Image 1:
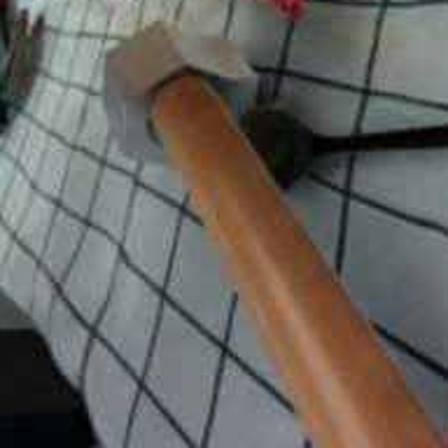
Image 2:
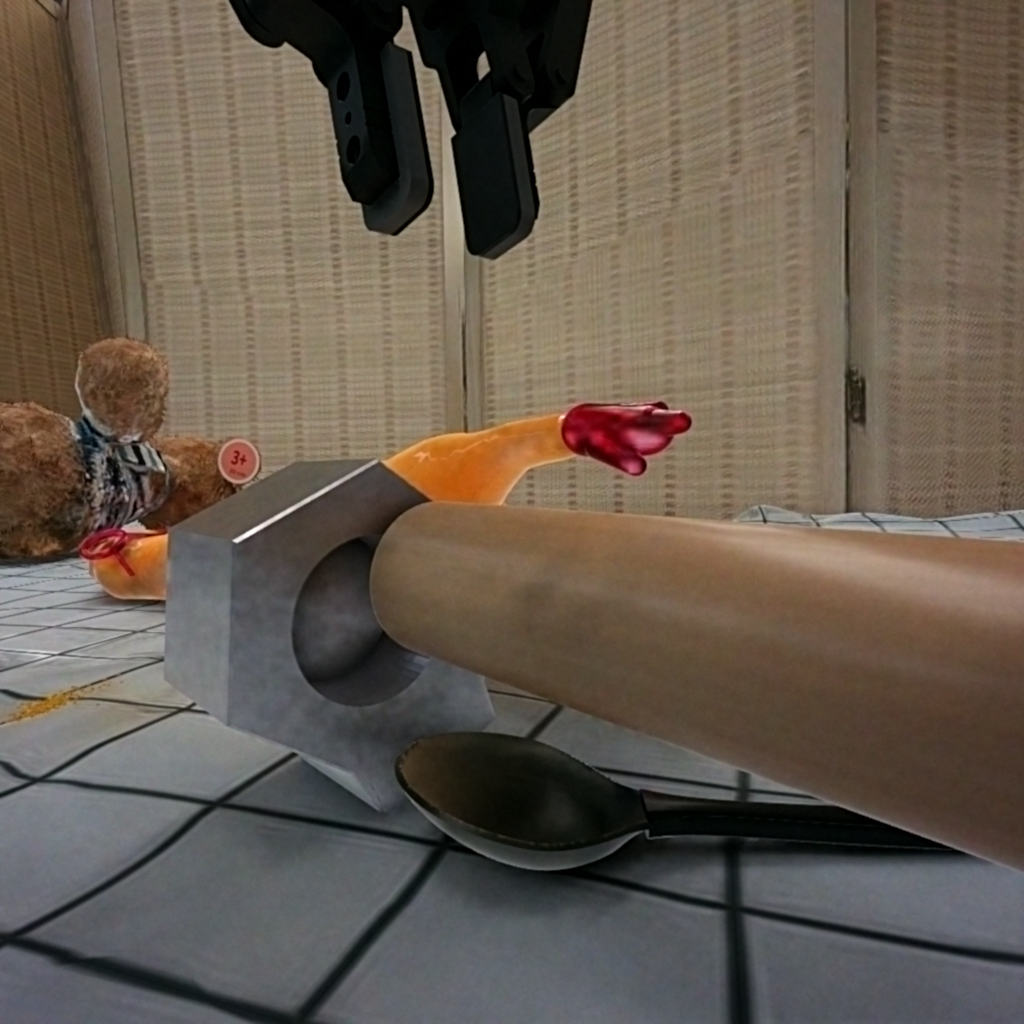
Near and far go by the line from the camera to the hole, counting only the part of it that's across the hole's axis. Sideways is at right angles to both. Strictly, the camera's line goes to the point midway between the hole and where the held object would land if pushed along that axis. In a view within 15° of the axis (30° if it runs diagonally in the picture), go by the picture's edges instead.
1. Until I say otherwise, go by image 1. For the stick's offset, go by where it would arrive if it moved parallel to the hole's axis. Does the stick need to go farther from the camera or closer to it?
Farther from the camera, by 11.7 mm.
